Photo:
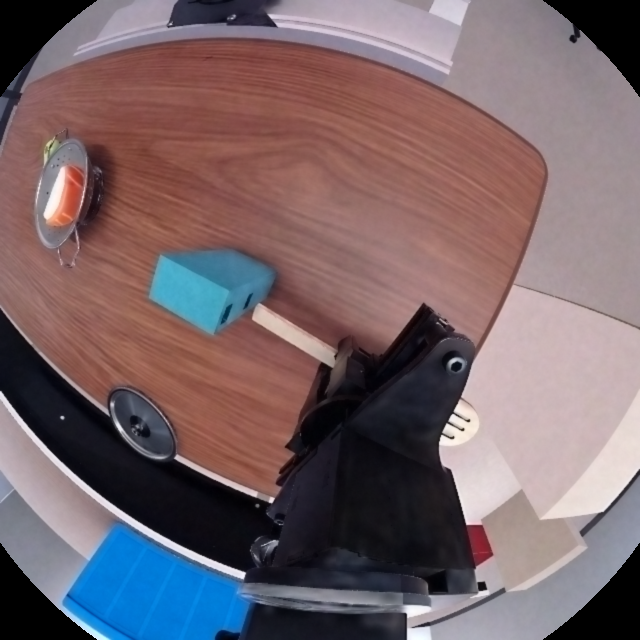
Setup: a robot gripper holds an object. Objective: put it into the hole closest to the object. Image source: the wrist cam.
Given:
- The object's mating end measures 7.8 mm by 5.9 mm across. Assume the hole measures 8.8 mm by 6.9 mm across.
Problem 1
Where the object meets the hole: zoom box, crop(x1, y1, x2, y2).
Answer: crop(220, 260, 320, 360)
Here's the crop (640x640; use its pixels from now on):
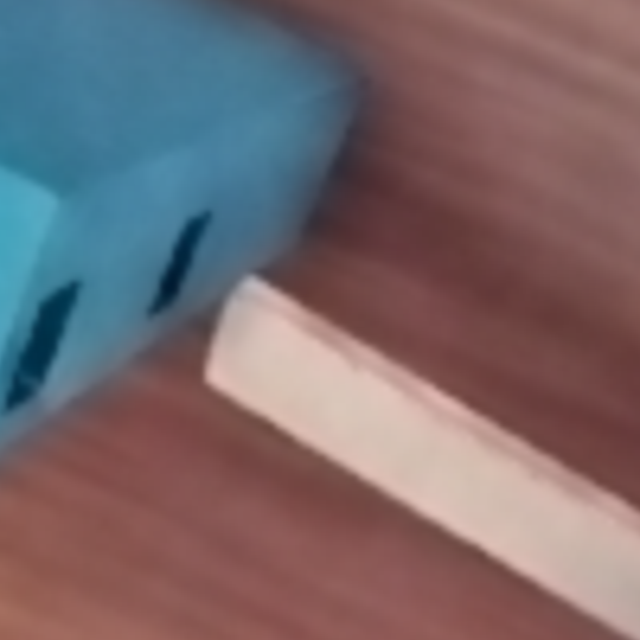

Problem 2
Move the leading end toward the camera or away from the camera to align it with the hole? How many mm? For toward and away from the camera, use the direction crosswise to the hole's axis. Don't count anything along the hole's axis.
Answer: Unclear from this view: somewhere between 4.0 mm away and 14.0 mm away. A closer look or another angle would help.

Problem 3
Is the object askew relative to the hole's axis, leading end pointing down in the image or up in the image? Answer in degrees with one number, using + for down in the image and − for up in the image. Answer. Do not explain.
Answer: -4

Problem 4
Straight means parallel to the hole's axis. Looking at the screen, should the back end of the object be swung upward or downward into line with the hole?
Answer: upward

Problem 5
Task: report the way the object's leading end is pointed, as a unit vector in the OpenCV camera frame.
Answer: [-0.86, -0.51, -0.05]

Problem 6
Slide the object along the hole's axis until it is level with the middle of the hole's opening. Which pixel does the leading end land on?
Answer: [151, 286]

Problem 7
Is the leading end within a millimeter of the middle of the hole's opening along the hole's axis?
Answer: No

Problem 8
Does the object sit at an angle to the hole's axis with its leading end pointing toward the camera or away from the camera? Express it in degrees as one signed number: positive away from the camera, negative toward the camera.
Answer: -1

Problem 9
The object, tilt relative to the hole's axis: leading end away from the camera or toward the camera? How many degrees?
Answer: Toward, 1°

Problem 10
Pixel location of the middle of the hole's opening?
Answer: [179, 264]

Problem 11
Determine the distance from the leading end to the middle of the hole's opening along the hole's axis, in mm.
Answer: 6.0 mm

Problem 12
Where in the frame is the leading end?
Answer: [219, 321]

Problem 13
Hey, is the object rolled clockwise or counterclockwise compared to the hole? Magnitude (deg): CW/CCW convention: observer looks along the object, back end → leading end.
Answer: Can't tell exactly from this view: probably between 11° clockwise and 18° counterclockwise. A closer look or another angle would help.

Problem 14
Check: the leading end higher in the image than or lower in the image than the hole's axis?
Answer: Lower

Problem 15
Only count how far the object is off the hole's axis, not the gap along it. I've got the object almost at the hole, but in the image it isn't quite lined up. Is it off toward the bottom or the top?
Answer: bottom
